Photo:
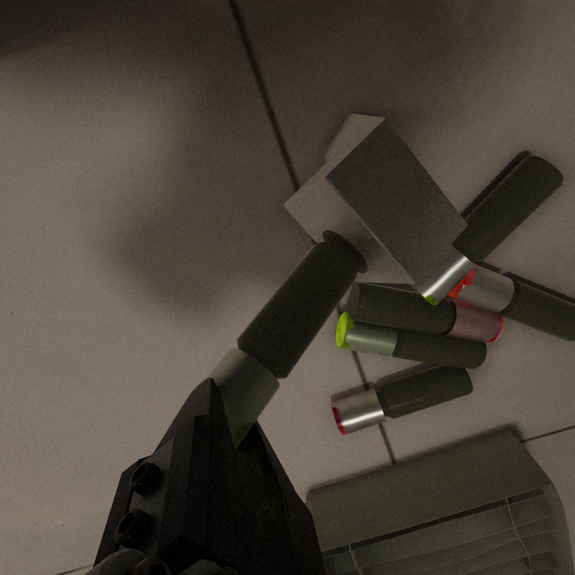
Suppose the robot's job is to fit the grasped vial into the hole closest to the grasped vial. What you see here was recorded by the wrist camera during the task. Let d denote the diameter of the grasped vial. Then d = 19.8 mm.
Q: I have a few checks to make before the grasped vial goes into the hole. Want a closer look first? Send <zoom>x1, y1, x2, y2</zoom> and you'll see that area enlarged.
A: <zoom>170, 210, 400, 440</zoom>
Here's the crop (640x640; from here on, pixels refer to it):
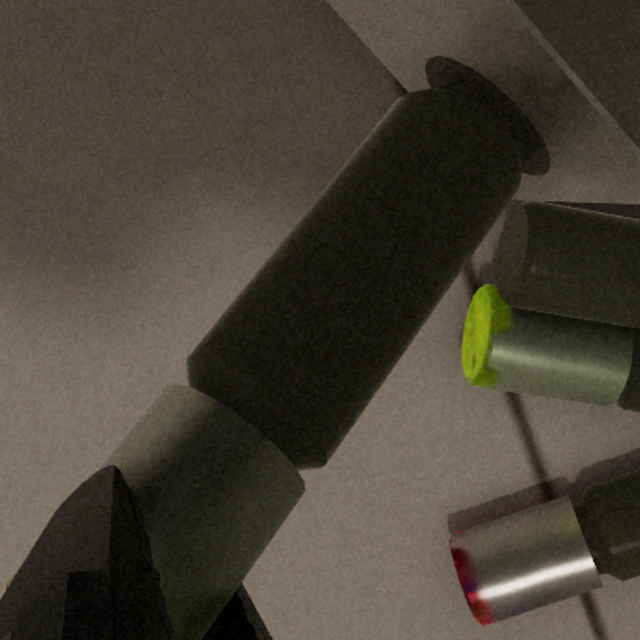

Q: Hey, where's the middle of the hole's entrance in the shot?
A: [486, 117]

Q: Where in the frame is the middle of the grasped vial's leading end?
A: [461, 138]

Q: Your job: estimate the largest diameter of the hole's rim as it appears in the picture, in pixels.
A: 163 px

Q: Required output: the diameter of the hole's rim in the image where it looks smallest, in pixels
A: 56 px

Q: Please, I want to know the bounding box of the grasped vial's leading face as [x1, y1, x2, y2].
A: [400, 83, 525, 190]

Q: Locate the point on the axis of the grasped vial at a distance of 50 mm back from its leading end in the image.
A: [238, 434]

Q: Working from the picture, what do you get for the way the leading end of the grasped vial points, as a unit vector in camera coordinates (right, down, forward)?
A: [0.56, -0.70, 0.44]

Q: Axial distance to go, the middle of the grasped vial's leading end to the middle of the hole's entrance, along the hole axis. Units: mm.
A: 4 mm

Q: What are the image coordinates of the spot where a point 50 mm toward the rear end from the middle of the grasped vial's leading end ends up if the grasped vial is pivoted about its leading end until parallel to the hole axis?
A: [195, 414]

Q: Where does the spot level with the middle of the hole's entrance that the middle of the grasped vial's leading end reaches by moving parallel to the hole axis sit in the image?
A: [481, 118]

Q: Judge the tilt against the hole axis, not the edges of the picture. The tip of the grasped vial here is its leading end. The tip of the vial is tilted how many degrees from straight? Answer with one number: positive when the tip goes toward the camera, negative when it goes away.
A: -16°

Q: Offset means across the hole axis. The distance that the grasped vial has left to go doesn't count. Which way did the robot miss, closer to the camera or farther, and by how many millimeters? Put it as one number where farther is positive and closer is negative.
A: +2 mm

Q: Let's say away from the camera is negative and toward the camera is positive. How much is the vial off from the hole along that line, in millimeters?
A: -2 mm
